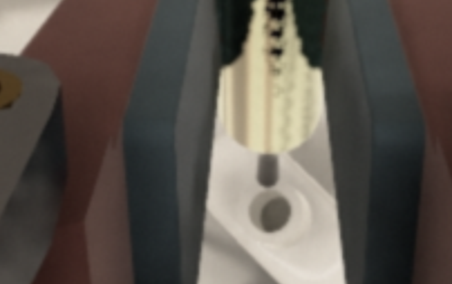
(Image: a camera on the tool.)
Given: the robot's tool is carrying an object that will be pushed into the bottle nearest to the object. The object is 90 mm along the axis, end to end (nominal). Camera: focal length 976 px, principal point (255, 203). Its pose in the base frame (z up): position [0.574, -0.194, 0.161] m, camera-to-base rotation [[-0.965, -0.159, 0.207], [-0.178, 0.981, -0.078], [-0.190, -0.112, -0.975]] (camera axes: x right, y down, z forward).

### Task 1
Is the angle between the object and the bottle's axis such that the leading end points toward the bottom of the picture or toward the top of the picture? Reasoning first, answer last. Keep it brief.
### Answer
Leading end at (267, 175)
50 mm back along its center line: (271, 53)
If it were straight, that would be at (191, 116)
The difference has a component of 62.7 px toward the top of the picture
At about 8.35 px/mm, that's 62.7 / 8.35 = 7.5 mm
Its back end leans asin(7.5 / 50) = 9° that way, so its leading end points toward the bottom of the picture
Answer: Down
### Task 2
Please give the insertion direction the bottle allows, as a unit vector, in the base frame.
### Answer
[0.00, 0.00, -1.00]
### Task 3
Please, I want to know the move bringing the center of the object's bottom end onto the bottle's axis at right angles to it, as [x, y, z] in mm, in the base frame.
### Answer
[-1.3, 5.7, 0.0]
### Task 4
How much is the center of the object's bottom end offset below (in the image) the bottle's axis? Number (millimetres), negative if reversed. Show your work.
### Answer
Leading end at (267, 175), bottle at (269, 211)
Gap along the axis ≈ 0.6 mm
Pushed straight in, it lands at (268, 176)
Its miss has a component of 34.9 px toward the top of the picture
Scale that way ≈ 5.93 px/mm
Offset = 34.9 / 5.93 = 5.9 mm
Answer: -5.9
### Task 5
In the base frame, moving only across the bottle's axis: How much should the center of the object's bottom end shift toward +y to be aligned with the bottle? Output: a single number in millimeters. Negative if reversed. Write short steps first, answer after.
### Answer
Move to the right ≈ 0.2 mm, along [-0.98, -0.18, 0.00]
Move toward the bottom of the picture ≈ 5.9 mm, along [-0.18, 0.98, 0.00]
y: 0.2 × -0.18 + 5.9 × 0.98 = 5.7 mm
Answer: 5.7
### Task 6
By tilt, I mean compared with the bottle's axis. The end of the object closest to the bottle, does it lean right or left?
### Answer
It leans left.
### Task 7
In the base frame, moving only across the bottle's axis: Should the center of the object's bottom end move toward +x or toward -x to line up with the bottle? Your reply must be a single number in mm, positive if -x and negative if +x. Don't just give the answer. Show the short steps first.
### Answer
Move to the right ≈ 0.2 mm, along [-0.98, -0.18, 0.00]
Move toward the bottom of the picture ≈ 5.9 mm, along [-0.18, 0.98, 0.00]
x: 0.2 × -0.98 + 5.9 × -0.18 = -1.3 mm
Answer: 1.3
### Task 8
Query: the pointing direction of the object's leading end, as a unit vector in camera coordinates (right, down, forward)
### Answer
[0.00, 0.26, 0.97]
